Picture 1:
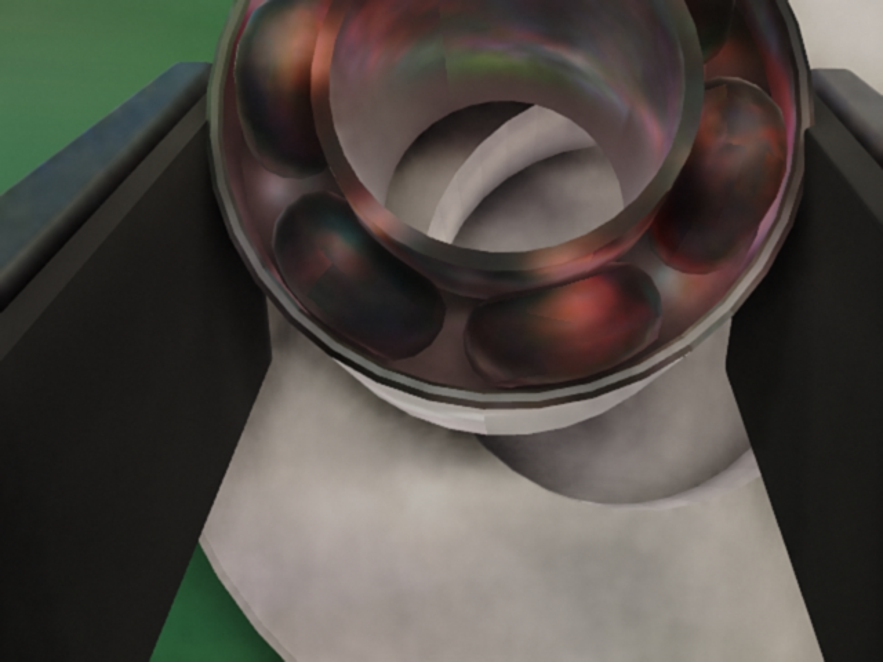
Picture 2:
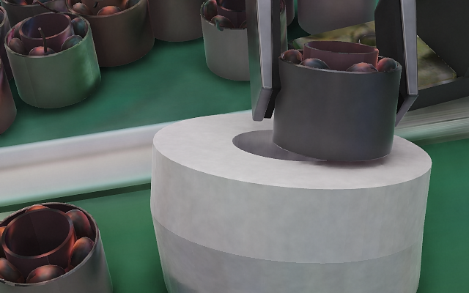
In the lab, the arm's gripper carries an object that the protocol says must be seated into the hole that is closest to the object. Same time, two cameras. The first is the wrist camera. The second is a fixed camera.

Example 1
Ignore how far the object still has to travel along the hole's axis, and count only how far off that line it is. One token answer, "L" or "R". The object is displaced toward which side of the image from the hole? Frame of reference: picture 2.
R
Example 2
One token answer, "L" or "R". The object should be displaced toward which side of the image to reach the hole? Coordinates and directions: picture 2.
L
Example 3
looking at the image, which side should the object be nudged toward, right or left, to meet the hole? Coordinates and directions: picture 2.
left
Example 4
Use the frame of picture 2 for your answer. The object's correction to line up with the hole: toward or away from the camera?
Away
